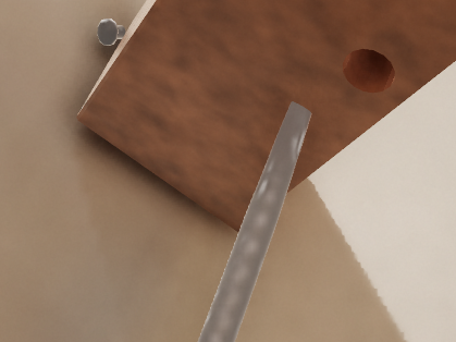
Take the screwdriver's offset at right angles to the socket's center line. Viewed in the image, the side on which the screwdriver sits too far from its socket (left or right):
Left
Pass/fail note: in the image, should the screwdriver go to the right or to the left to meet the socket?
To the right
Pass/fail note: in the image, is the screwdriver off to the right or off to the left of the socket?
Off to the left
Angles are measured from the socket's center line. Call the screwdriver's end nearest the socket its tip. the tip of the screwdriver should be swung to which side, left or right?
right
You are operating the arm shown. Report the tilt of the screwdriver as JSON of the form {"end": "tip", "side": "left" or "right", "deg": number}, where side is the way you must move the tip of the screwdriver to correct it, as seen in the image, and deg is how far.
{"end": "tip", "side": "right", "deg": 3}
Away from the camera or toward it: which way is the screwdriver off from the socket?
away
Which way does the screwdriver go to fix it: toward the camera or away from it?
Toward the camera, 3.9 mm.
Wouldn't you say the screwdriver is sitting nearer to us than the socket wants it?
No
